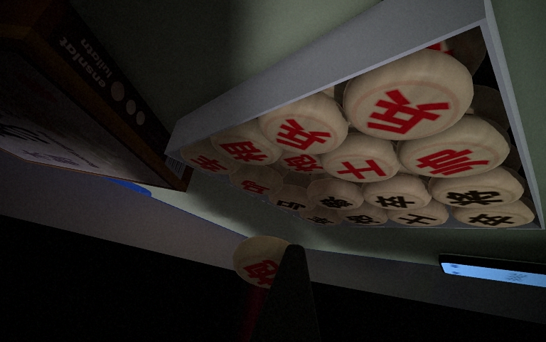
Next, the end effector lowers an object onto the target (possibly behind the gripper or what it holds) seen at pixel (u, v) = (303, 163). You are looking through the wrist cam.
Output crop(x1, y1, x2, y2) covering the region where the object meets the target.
crop(180, 80, 410, 310)
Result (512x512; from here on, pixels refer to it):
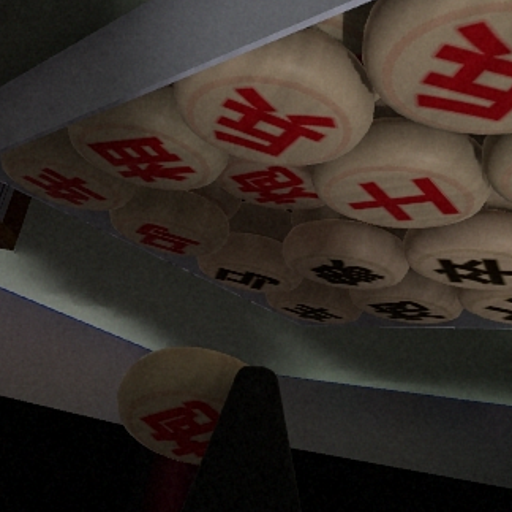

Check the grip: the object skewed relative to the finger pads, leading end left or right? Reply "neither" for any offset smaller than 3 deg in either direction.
neither

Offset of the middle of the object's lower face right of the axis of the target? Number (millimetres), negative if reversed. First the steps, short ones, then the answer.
Leading end at (201, 387), target at (273, 187)
Gap along the axis ≈ 39.0 mm
Pushed straight on, it lands at (243, 182)
Its miss has a component of 30.8 px left
Scale that way ≈ 5.2 px/mm
Offset = 30.8 / 5.2 = 5.9 mm
=> -5.9

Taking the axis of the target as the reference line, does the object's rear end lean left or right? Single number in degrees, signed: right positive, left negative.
1

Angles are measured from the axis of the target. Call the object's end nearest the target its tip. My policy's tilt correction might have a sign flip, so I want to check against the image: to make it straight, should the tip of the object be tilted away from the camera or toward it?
The tip should be tilted toward the camera.

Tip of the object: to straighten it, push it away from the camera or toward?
Toward

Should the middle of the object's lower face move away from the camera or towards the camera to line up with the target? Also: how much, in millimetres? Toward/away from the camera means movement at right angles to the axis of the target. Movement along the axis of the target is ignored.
Towards, 0.3 mm
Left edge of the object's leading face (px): (129, 373)
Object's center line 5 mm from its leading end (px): (196, 414)
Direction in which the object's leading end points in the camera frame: [0.17, -0.63, 0.76]
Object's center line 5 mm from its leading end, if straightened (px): (195, 418)
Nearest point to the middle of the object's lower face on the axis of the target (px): (236, 395)
